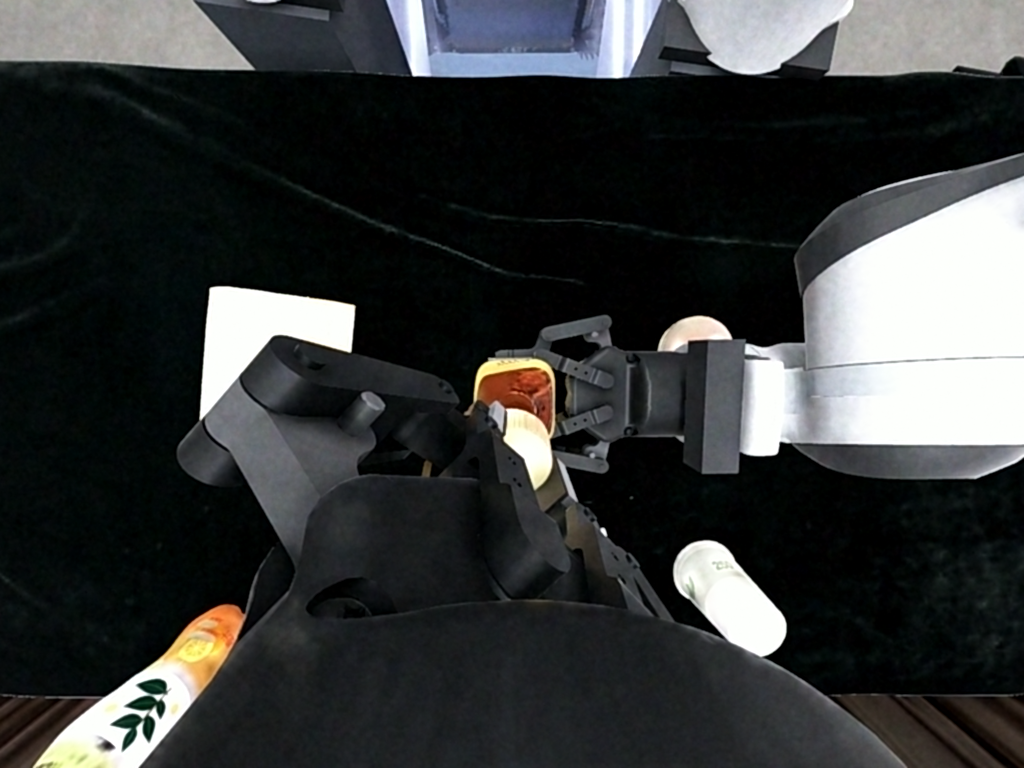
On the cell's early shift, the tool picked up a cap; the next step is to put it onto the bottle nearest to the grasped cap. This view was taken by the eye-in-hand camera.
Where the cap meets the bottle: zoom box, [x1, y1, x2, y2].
[440, 380, 560, 500]
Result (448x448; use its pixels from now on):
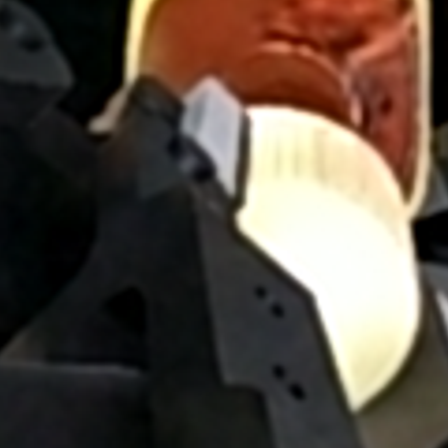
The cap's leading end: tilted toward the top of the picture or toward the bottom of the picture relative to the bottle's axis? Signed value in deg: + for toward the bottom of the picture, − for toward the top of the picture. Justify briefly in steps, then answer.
Leading end at x=282, y=222
10 mm back along its center line: x=281, y=253
If it were straight, that would be at x=283, y=243
The difference has a component of 9.9 px toward the bottom of the picture
At about 8.28 px/mm, that's 9.9 / 8.28 = 1.2 mm
Its back end leans asin(1.2 / 10) = 7° that way, so its leading end points toward the top of the picture
Final answer: -7
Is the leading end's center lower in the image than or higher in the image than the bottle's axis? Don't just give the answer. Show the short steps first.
Leading end at x=282, y=222, bottle at x=282, y=150
Gap along the axis ≈ 26.7 mm
Pushed straight on, it lands at x=279, y=177
Its miss has a component of 27.1 px toward the bottom of the picture
Scale that way ≈ 6.74 px/mm
Offset = 27.1 / 6.74 = 4.0 mm
Final answer: lower
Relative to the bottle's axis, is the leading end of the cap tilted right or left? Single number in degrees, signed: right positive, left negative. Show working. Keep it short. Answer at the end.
Leading end at x=282, y=222
10 mm back along its center line: x=281, y=253
If it were straight, that would be at x=283, y=243
The difference has a component of 2.1 px left
At about 8.45 px/mm, that's 2.1 / 8.45 = 0.2 mm
Its back end leans asin(0.2 / 10) = 1° that way, so its leading end points right
Final answer: 1
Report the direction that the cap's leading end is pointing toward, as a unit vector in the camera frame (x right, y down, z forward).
[0.02, -0.21, 0.98]
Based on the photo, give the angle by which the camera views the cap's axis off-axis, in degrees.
21
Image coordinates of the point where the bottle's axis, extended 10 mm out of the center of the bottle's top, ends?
x=283, y=164
